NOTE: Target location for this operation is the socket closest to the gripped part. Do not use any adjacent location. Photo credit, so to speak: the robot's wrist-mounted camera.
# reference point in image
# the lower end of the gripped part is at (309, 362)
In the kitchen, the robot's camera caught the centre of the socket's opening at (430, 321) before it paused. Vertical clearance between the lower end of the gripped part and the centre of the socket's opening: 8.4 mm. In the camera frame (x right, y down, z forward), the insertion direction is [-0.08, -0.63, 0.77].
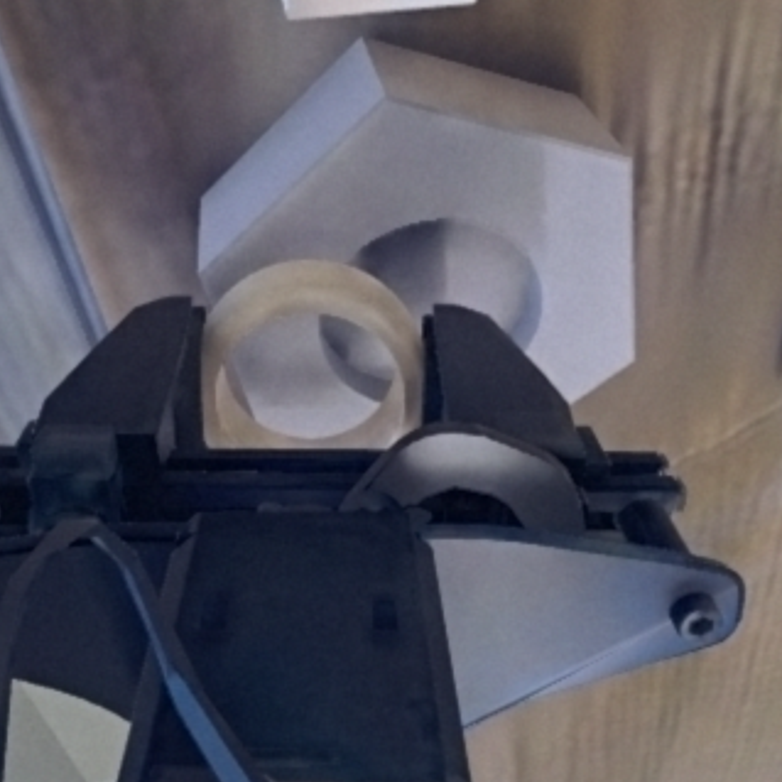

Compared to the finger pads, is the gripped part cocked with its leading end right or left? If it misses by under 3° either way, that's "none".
none
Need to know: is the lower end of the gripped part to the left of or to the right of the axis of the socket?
left
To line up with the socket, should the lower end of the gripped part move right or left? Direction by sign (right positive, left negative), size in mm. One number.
24
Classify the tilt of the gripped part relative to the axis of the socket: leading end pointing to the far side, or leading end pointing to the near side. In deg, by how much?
12° to the far side
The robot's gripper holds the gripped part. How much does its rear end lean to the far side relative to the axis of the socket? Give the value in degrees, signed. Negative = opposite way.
-12
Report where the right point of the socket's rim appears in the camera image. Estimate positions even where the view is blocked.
(542, 294)
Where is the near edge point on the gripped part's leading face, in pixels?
(282, 260)
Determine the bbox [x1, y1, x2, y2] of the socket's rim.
[318, 218, 542, 408]
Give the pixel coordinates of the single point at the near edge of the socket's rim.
(413, 223)
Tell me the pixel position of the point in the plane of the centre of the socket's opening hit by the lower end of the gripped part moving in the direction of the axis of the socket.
(306, 336)
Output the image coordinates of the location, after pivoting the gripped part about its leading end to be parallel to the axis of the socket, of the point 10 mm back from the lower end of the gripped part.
(314, 396)
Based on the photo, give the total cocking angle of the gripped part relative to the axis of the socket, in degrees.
12
